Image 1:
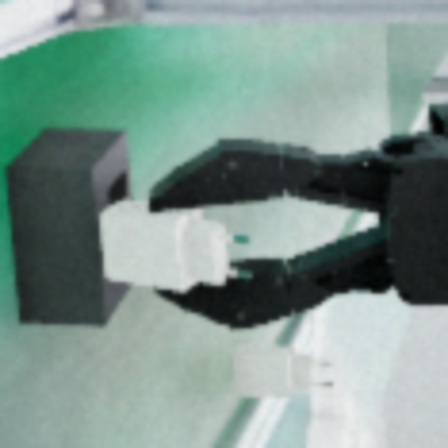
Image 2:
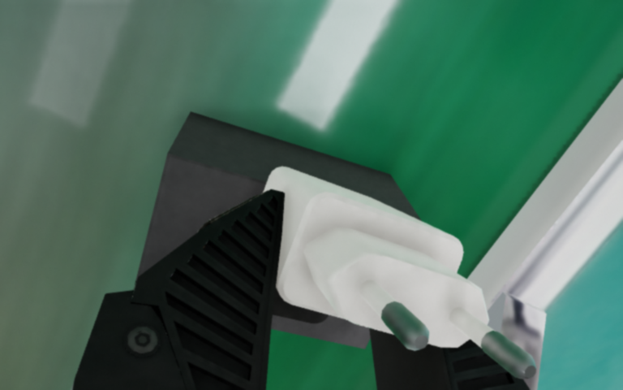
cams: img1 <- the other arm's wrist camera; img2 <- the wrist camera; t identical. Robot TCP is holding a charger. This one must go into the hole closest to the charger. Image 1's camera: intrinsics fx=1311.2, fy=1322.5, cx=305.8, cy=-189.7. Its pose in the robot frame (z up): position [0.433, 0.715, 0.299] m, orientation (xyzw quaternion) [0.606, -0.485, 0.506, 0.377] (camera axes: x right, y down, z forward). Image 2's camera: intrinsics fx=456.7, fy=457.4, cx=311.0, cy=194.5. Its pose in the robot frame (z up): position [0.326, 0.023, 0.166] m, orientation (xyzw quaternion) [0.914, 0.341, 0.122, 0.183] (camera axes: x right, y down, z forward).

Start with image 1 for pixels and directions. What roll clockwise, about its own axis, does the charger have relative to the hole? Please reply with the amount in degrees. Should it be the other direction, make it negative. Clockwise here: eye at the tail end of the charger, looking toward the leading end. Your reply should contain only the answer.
4
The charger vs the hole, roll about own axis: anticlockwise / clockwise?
Clockwise
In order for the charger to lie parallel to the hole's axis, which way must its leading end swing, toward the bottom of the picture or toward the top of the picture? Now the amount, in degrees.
4° down
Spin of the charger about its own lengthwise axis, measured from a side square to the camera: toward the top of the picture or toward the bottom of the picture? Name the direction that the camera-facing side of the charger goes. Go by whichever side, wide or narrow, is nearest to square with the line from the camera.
Down
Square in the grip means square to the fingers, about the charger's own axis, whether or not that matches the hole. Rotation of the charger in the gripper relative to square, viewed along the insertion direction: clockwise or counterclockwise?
Counterclockwise
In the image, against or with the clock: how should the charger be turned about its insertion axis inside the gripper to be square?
with the clock
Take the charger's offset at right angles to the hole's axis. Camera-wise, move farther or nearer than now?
Farther
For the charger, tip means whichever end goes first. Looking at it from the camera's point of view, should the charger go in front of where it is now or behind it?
behind
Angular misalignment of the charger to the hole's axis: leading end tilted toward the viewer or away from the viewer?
Away
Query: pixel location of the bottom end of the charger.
x=114, y=238
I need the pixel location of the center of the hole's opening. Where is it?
x=119, y=215
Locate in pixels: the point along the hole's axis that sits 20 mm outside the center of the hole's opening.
x=152, y=216
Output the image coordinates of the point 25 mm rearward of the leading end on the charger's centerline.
x=151, y=244
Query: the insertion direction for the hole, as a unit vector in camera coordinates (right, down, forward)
[-0.98, 0.03, 0.20]
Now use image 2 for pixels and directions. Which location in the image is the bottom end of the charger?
x=316, y=218
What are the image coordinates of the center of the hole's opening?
x=281, y=281
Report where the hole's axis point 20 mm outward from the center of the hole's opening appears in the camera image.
x=284, y=317
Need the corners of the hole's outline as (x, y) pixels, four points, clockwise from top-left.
x=233, y=230, x=353, y=261, x=324, y=326, x=210, y=300
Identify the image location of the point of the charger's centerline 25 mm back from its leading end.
x=339, y=238
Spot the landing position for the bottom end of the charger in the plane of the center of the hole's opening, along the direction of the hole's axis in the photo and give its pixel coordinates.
x=313, y=207
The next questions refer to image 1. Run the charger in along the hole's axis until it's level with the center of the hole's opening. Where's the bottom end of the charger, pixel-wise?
x=100, y=238
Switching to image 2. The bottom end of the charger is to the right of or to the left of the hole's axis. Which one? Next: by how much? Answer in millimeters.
14.5 mm right
